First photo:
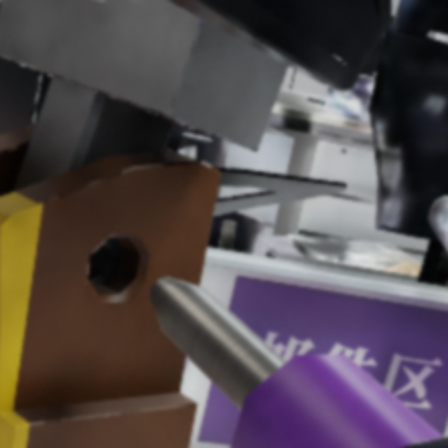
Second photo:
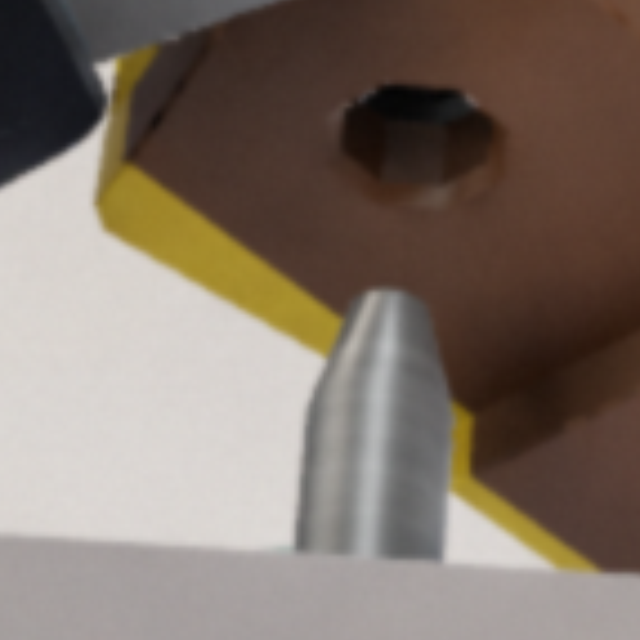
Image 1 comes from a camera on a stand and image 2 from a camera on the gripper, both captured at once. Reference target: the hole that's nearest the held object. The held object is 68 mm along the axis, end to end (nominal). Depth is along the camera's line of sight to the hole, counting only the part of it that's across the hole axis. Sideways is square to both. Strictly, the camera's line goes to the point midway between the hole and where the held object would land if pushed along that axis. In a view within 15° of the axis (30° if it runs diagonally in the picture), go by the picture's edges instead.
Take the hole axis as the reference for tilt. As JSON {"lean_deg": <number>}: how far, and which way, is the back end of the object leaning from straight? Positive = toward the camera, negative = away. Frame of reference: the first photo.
{"lean_deg": 4.5}
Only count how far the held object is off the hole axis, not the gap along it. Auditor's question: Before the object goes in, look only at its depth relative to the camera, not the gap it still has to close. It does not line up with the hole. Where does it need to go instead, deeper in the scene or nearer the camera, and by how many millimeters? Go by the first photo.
Deeper in the scene, 0.7 mm
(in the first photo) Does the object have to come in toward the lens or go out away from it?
out
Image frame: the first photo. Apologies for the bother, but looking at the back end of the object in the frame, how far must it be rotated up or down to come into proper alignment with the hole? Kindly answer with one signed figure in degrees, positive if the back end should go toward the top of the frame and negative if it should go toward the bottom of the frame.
+9.8°
